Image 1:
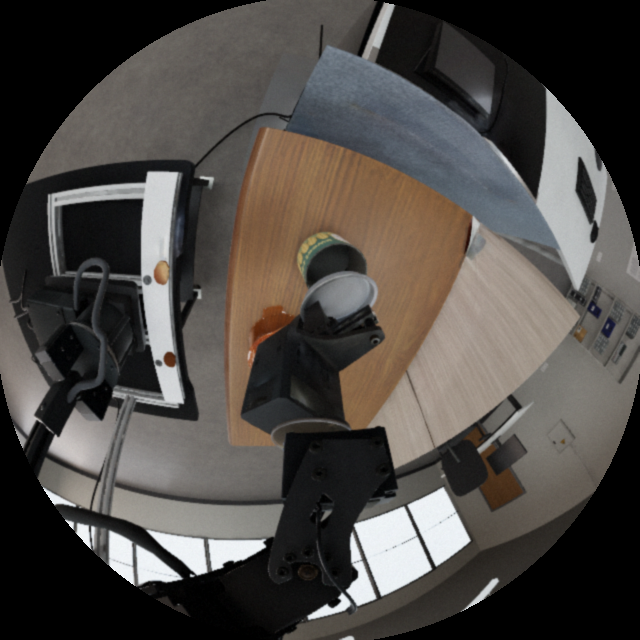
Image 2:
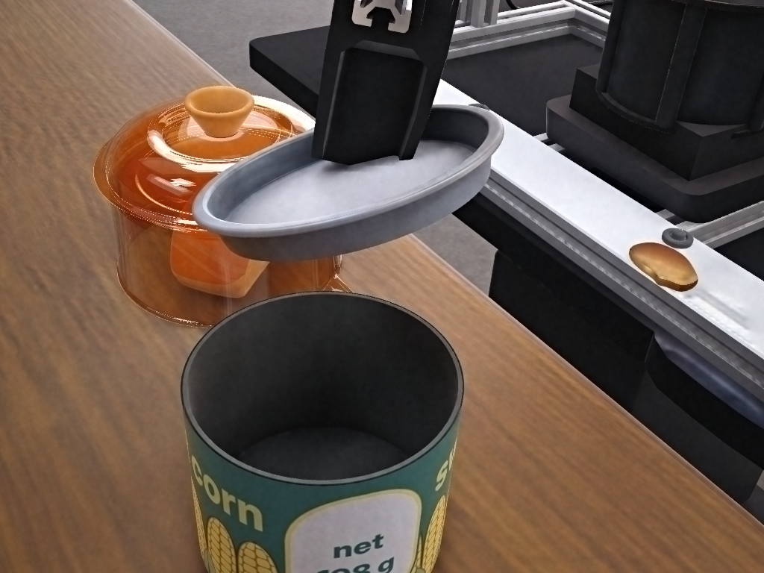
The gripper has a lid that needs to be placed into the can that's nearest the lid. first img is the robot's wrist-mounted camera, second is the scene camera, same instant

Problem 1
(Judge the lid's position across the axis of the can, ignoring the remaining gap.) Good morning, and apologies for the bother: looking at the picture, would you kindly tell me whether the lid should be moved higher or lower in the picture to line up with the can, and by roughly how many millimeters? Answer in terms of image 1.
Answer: Higher, by 4 mm

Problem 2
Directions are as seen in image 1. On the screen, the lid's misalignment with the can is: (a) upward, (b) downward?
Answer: (b) downward

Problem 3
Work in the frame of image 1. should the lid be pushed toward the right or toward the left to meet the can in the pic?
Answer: toward the right

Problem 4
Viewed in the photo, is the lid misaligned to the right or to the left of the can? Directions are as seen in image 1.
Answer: Left

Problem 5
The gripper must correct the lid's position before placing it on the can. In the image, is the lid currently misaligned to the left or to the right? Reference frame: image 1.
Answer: To the left

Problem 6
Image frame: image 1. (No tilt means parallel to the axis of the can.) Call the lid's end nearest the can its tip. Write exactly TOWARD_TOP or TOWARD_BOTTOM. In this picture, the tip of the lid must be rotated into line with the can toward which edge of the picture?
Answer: TOWARD_BOTTOM

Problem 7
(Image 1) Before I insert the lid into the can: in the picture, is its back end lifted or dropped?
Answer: Dropped

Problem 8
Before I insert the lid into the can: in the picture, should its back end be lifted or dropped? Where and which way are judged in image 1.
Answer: Lifted

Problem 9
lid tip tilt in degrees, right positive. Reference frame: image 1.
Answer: -3.5
